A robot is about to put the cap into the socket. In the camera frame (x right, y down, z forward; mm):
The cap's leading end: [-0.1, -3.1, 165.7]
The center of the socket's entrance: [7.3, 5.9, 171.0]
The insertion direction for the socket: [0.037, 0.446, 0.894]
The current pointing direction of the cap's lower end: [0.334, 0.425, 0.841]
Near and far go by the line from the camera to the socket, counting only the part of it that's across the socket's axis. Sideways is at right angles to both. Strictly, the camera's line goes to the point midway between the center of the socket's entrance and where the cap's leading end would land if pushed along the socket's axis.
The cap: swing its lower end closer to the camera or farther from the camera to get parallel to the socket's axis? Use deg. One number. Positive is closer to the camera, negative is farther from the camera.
-1
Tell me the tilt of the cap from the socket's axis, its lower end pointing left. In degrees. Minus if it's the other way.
-17
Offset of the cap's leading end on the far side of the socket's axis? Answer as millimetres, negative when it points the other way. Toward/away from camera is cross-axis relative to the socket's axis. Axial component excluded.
5.9
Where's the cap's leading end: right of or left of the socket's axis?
Left
